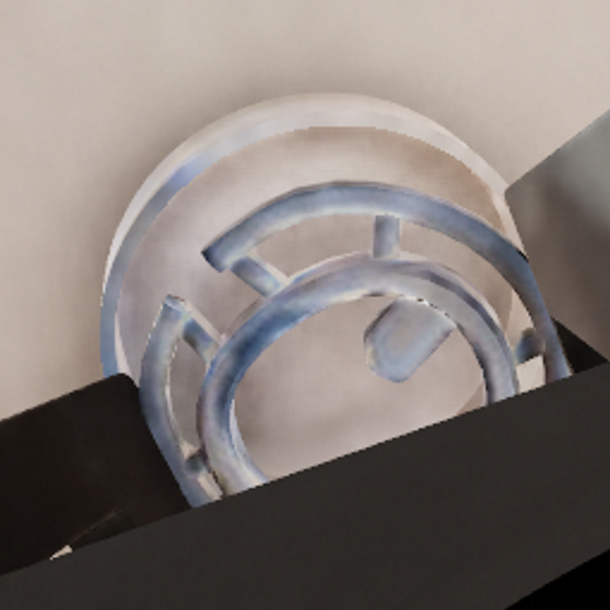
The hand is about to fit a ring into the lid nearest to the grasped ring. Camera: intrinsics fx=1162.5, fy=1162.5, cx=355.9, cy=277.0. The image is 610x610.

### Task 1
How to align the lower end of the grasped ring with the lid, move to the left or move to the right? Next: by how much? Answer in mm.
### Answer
0.5 mm right
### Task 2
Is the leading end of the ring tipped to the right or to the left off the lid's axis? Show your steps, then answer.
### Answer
Leading end at (350, 390)
10 mm back along its center line: (350, 449)
If it were straight, that would be at (372, 447)
The difference has a component of 20.8 px to the left
At about 12.2 px/mm, that's 20.8 / 12.2 = 1.7 mm
Its back end leans asin(1.7 / 10) = 10° that way, so its leading end points to the right
Answer: right
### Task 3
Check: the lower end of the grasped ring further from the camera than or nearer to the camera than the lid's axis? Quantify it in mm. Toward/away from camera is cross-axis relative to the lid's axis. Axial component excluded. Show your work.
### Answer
Leading end at (350, 390), lid at (332, 333)
Gap along the axis ≈ 17.3 mm
Pushed straight in, it lands at (319, 313)
Its miss has a component of 23.5 px nearer to the camera
Scale that way ≈ 8.63 px/mm
Offset = 23.5 / 8.63 = 2.7 mm
Answer: 2.7 mm nearer
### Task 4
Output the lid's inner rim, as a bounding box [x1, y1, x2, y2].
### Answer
[115, 126, 534, 515]
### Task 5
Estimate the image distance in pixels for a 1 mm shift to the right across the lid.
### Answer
9.6
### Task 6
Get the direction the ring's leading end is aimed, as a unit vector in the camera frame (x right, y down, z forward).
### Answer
[-0.01, -0.39, 0.92]
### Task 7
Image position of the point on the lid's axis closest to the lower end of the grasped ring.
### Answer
(364, 413)
